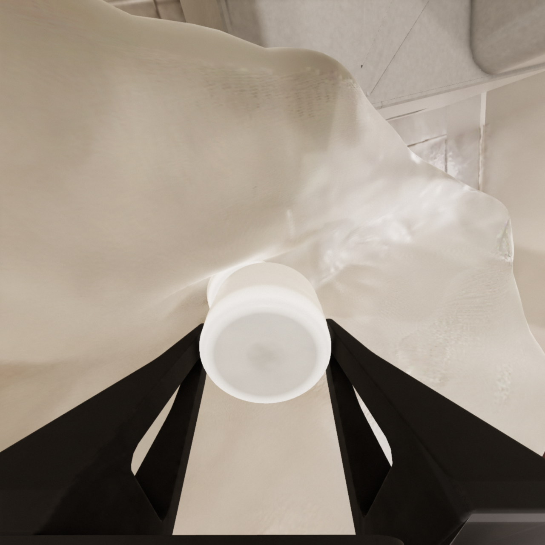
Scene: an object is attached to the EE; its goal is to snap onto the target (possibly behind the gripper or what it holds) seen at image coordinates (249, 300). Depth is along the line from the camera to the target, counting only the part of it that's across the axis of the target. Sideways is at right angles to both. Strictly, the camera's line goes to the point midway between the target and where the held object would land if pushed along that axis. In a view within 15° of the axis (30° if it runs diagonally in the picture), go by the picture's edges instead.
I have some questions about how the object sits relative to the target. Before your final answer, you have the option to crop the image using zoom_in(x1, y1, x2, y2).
zoom_in(150, 160, 400, 410)
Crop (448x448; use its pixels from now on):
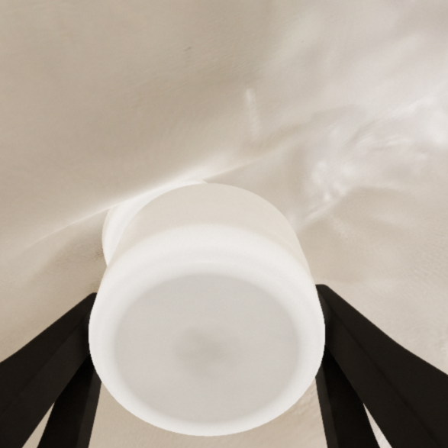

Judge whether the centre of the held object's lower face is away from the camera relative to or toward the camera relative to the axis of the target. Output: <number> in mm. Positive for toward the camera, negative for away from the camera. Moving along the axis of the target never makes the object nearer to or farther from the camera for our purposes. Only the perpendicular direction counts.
9.1
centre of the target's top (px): x=178, y=252
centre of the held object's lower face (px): x=209, y=271
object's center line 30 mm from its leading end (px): x=207, y=340
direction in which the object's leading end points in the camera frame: [0.00, -0.37, 0.93]
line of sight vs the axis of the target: 26.1°
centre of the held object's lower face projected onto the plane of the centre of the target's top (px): x=180, y=225
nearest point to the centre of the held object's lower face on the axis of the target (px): x=206, y=304
